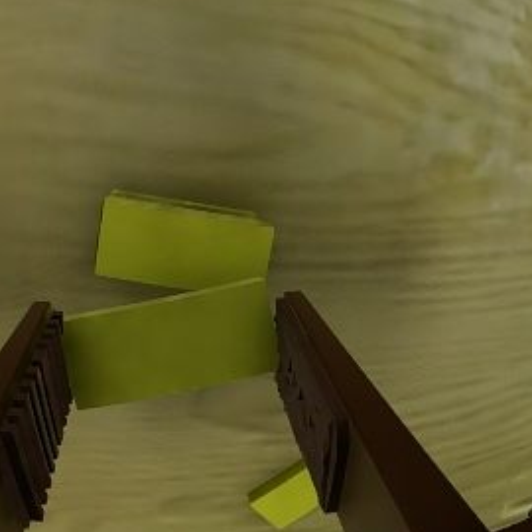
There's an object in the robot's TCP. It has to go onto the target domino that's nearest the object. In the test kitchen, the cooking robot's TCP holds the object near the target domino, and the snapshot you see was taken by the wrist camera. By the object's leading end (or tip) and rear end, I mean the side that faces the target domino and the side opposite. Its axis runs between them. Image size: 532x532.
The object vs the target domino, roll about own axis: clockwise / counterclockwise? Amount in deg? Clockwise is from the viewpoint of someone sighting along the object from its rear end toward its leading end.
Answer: counterclockwise, 21°
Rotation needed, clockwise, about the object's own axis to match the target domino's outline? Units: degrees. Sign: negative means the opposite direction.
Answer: 21
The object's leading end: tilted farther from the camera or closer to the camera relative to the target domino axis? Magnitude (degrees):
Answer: farther, 9°
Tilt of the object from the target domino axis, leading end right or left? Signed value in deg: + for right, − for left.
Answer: 0
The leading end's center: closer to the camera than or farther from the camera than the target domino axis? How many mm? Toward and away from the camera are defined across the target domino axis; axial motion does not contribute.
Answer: farther, 15.2 mm
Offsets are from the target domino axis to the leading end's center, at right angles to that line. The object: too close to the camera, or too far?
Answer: Too far
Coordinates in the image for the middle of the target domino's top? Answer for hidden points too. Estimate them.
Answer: (184, 252)
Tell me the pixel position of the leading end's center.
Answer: (169, 341)
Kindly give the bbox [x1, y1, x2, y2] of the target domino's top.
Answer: [93, 199, 275, 300]
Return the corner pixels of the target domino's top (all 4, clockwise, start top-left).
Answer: (103, 199), (275, 226), (262, 300), (93, 275)
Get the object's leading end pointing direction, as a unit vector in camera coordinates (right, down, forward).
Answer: [-0.11, 0.15, 0.98]
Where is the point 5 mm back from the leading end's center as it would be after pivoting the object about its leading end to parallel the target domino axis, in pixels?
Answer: (168, 350)
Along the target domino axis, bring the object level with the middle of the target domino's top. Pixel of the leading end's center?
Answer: (171, 306)
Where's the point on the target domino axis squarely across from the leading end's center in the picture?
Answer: (184, 276)
